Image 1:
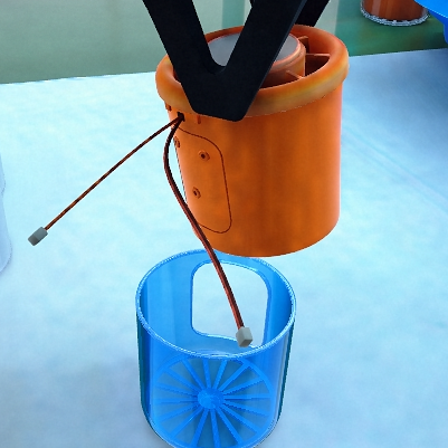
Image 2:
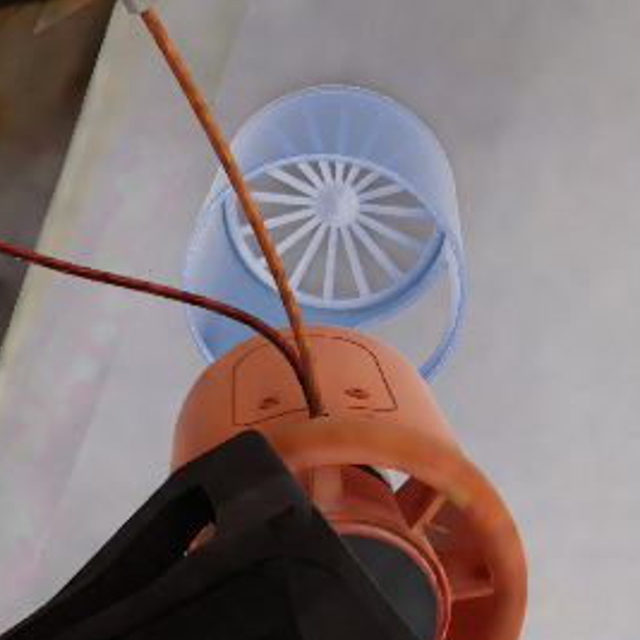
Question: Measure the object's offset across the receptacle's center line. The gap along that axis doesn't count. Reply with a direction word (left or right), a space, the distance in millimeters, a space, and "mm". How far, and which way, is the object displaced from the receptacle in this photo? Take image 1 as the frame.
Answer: right 14.7 mm

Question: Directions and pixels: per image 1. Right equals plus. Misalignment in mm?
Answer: 14.7 mm

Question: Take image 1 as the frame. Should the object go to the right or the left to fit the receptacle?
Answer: It should go to the left.

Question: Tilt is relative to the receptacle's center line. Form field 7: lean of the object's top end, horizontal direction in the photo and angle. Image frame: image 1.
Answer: Left, 8°

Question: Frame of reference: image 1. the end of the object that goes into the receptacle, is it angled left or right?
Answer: right

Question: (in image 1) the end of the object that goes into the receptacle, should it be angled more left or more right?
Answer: left

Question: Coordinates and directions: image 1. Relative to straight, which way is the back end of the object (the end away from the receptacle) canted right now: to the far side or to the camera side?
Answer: Far side

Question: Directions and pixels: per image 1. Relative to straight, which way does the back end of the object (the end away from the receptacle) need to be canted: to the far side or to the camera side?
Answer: Camera side

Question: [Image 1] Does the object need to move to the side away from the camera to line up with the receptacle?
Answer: No
